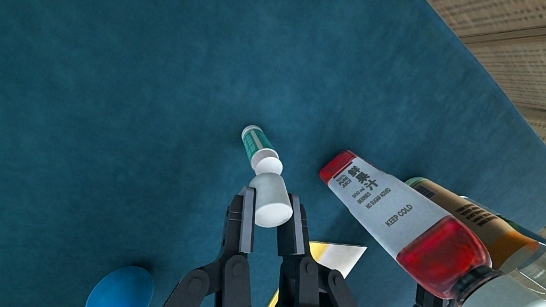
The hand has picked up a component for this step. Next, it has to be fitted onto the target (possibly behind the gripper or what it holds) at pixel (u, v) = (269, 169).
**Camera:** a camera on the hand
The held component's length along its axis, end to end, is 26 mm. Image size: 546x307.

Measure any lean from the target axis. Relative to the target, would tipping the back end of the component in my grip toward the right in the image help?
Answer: Yes
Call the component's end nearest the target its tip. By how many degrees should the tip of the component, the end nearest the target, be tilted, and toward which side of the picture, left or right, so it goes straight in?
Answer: 9° to the left
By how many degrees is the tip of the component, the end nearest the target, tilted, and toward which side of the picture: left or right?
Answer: 9° to the right
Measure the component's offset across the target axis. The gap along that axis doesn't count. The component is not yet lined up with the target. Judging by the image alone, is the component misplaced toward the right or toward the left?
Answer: Toward the left
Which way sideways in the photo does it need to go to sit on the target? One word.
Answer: right
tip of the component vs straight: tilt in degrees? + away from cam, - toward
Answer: -11°
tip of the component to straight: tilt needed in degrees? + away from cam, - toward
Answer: +11°
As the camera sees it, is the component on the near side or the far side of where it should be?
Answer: the far side
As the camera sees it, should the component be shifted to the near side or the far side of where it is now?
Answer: the near side
